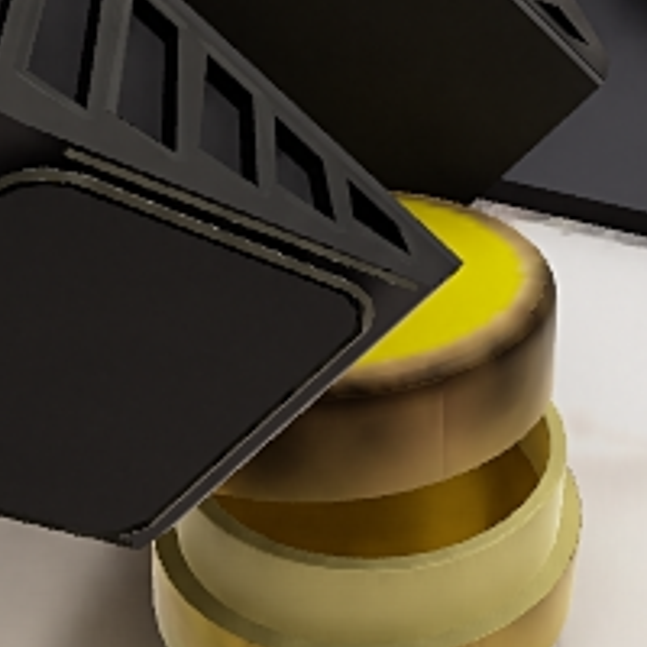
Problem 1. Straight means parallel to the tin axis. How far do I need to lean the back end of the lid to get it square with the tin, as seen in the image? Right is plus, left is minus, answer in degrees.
3°
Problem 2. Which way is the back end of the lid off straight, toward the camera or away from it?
Away from the camera, by 7°.
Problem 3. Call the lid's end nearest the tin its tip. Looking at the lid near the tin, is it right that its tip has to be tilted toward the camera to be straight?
No
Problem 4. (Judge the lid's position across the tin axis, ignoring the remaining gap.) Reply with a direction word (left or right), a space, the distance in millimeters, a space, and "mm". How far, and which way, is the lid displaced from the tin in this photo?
left 3.0 mm
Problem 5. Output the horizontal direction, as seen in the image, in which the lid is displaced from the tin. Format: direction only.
left
